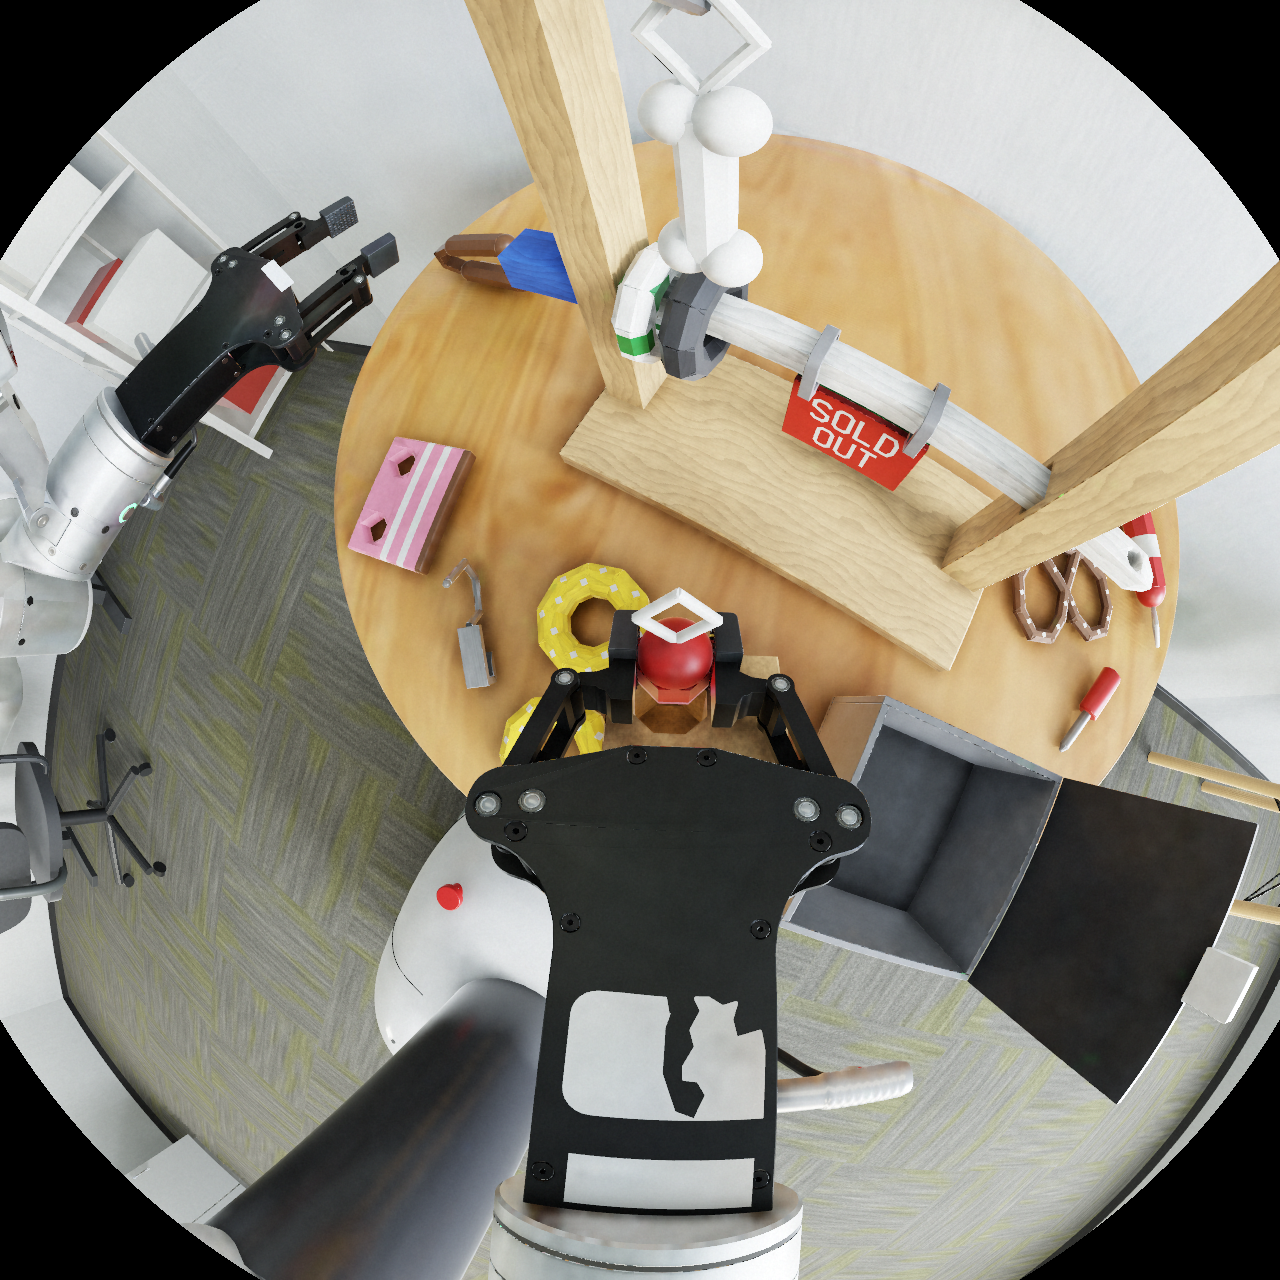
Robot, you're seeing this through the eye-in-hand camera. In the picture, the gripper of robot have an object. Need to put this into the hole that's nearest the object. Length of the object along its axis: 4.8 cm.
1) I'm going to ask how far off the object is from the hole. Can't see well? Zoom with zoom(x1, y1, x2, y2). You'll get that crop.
zoom(550, 440, 860, 750)
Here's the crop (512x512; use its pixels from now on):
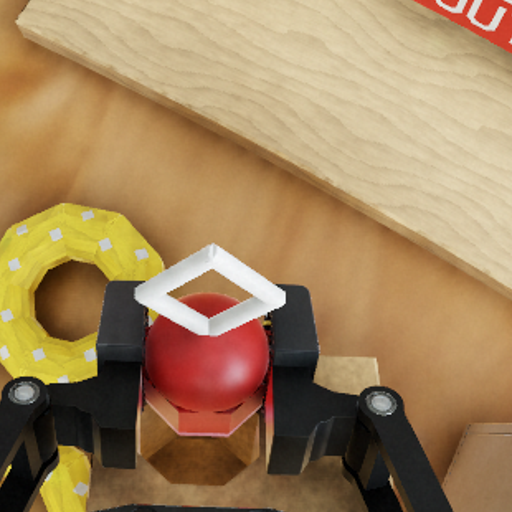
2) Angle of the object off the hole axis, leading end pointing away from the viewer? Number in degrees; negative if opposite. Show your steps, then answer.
Leading end at (205, 381)
30 mm back along its center line: (209, 310)
If it were straight, that would be at (213, 269)
The difference has a component of 36.3 px toward the viewer
At about 4.45 px/mm, that's 36.3 / 4.45 = 8.2 mm
Its rear end leans asin(8.2 / 30) = 16° that way, so its leading end points away from the viewer
So: 16
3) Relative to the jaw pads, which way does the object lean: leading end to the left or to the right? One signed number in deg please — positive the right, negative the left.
0
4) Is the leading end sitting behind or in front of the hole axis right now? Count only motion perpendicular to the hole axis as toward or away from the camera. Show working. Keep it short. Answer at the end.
Leading end at (205, 381), hole at (198, 432)
Gap along the axis ≈ 5.2 mm
Pushed straight in, it lands at (203, 398)
Its miss has a component of 35.1 px away from the viewer
Scale that way ≈ 4.22 px/mm
Offset = 35.1 / 4.22 = 8.3 mm
So: Behind
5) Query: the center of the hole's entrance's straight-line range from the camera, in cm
16.1 cm
